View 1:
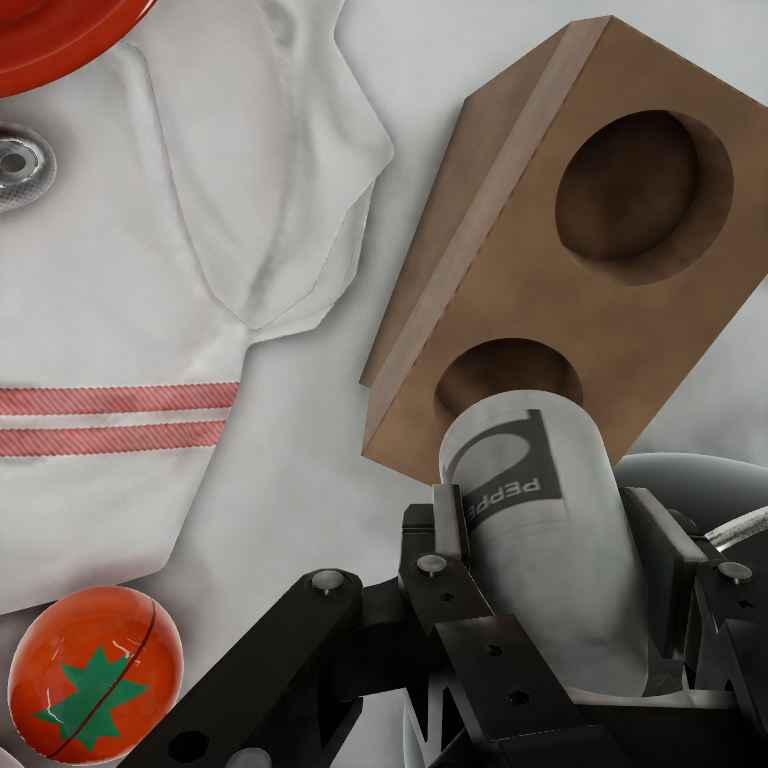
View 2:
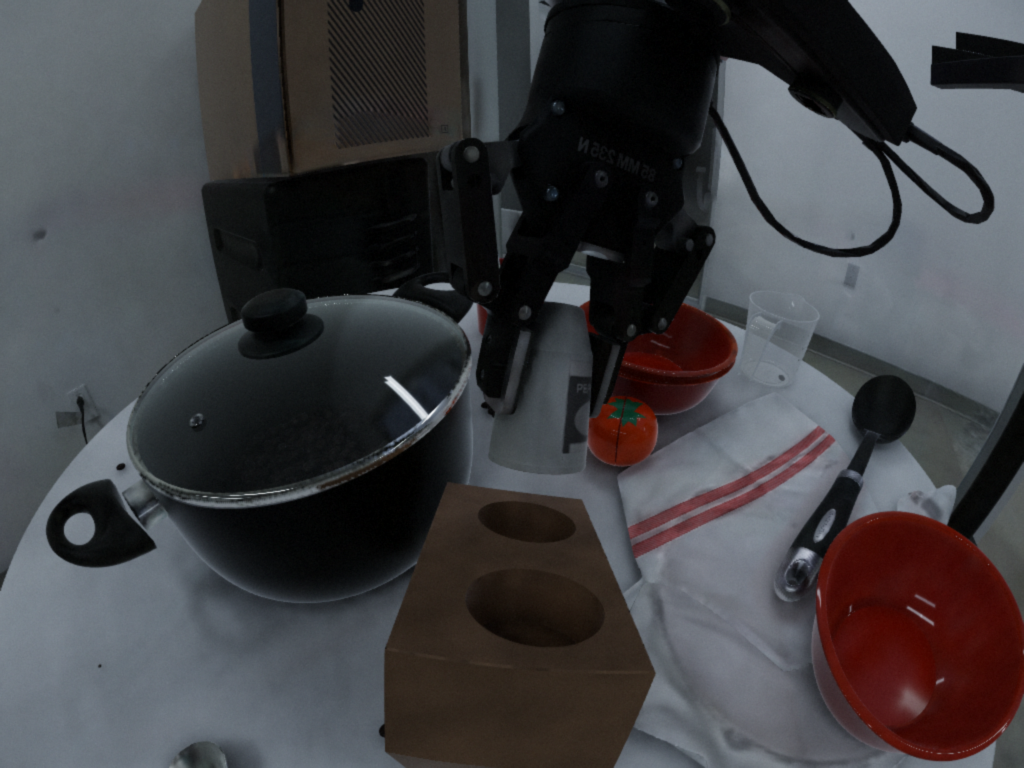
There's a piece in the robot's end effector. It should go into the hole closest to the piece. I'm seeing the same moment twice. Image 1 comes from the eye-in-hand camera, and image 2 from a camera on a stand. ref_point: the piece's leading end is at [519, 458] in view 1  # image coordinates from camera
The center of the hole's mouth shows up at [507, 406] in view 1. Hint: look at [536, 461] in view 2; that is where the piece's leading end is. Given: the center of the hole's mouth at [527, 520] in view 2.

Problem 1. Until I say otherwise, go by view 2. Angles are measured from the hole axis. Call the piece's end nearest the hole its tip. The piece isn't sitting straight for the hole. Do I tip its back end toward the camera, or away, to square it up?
Toward

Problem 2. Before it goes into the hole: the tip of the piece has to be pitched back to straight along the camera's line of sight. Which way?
Away from the lens

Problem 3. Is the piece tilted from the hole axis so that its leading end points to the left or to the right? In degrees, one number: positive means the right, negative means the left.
2

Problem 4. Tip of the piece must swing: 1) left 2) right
1
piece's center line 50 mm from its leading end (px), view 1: [552, 601]
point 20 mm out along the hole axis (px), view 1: [515, 439]
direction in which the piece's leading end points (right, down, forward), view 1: [0.04, -0.51, 0.86]
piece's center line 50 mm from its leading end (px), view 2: [549, 351]
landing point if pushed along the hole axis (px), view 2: [527, 520]
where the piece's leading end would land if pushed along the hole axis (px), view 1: [507, 406]
